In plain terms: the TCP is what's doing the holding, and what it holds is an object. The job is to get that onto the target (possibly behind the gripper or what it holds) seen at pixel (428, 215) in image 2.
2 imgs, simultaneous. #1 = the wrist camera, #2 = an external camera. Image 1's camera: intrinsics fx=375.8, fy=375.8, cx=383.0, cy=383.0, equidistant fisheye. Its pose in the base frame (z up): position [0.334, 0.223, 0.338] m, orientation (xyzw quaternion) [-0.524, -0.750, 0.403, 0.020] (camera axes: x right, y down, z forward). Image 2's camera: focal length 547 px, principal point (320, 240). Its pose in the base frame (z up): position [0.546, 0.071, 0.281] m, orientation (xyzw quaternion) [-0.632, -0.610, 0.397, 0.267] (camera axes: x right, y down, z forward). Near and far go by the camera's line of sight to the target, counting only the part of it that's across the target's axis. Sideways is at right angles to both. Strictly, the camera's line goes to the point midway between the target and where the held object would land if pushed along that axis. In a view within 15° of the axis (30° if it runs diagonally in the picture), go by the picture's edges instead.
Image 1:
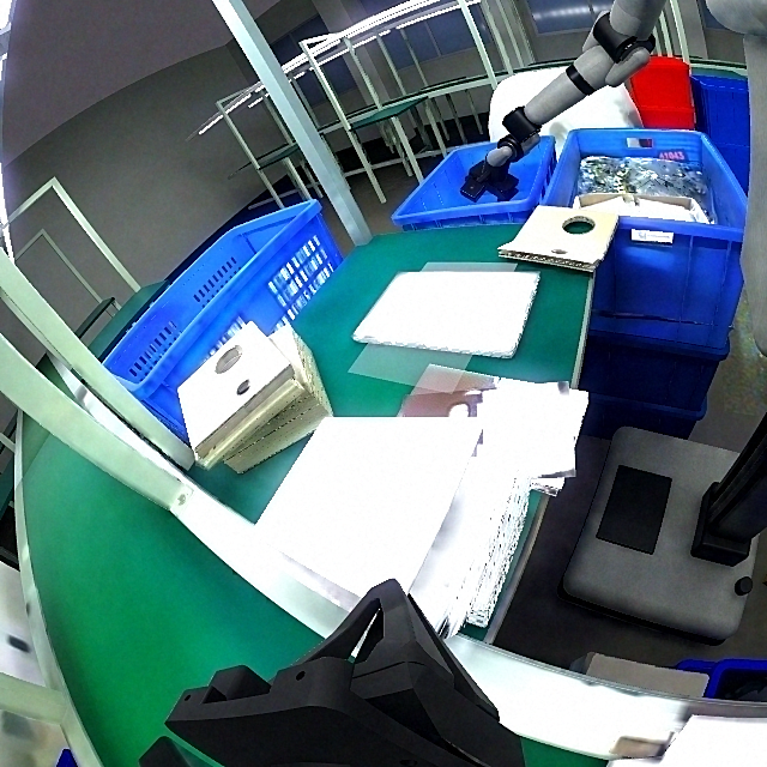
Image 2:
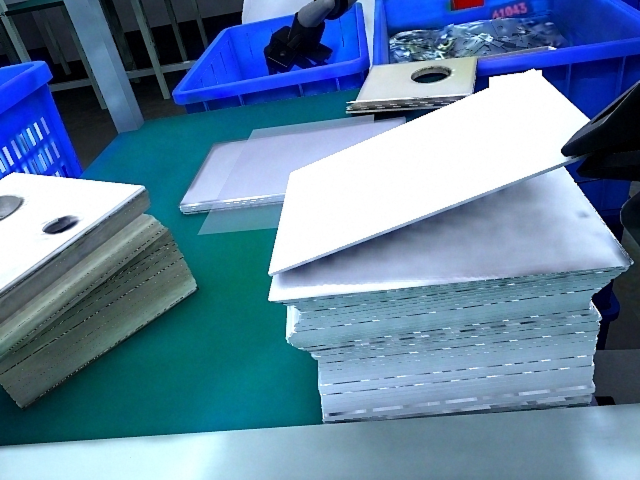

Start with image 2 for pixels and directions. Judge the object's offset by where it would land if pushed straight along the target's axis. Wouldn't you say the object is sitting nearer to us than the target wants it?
No
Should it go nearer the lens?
Yes
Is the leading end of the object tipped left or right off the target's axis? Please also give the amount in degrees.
right, 16 deg
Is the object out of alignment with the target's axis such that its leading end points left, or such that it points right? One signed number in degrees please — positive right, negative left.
16
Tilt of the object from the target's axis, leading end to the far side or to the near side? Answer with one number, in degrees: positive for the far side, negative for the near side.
-1
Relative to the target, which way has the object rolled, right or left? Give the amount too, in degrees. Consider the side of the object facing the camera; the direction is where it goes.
right, 1 deg
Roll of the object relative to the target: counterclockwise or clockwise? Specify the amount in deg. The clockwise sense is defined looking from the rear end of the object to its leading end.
counterclockwise, 1 deg
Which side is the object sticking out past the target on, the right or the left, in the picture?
left
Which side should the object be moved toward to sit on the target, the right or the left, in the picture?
right
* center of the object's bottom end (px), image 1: (349, 489)
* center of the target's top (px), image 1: (361, 521)
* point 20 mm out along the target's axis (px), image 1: (347, 510)
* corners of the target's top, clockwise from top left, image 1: (321, 429), (504, 477), (425, 653), (249, 547)
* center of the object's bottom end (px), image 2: (414, 164)
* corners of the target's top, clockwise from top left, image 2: (292, 183), (553, 148), (634, 265), (266, 302)
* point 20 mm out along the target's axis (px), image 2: (425, 181)
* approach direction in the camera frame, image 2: [0.18, 0.82, 0.54]
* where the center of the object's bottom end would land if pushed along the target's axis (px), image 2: (418, 204)
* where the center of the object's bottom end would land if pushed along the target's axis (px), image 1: (366, 503)
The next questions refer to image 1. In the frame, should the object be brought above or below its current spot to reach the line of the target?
Below
